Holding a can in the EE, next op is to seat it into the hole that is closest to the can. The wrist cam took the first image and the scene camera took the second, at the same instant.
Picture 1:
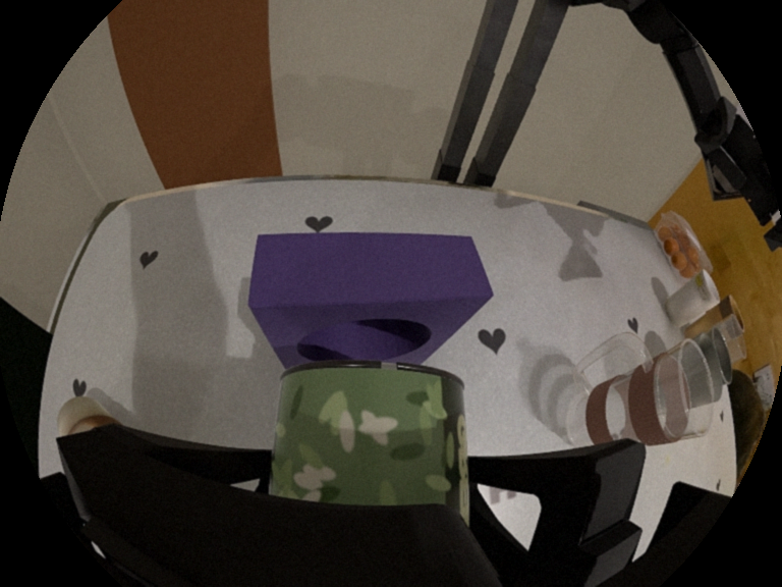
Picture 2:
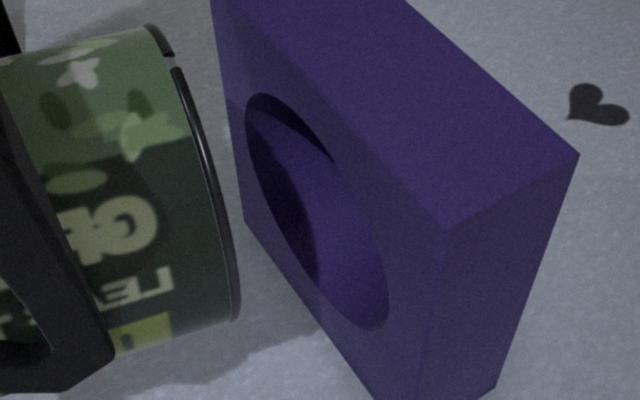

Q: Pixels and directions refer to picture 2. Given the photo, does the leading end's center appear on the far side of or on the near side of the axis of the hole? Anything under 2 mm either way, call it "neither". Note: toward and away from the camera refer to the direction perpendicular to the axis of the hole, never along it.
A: Near side
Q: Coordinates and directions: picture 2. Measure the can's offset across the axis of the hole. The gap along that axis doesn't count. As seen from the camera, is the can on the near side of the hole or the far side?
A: near
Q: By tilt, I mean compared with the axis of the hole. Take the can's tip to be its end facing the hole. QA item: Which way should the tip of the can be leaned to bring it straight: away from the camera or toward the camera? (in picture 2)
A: The tip should be leaned 3° away from the camera.
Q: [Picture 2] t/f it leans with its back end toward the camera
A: false
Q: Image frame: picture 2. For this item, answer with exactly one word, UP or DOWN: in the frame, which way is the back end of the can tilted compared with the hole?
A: UP
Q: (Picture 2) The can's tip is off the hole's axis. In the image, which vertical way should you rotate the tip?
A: Up
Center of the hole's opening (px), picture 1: (364, 346)
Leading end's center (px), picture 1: (371, 389)
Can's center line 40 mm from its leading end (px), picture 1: (369, 487)
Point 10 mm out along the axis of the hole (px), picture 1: (366, 363)
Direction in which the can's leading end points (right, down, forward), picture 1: [0.01, -0.83, 0.56]
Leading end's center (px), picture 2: (192, 174)
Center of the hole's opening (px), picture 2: (310, 214)
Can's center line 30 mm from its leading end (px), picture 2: (66, 208)
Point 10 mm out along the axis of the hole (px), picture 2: (280, 230)
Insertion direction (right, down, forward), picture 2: [0.84, -0.44, 0.32]
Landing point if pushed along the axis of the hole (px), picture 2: (298, 124)
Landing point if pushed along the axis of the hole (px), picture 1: (363, 323)
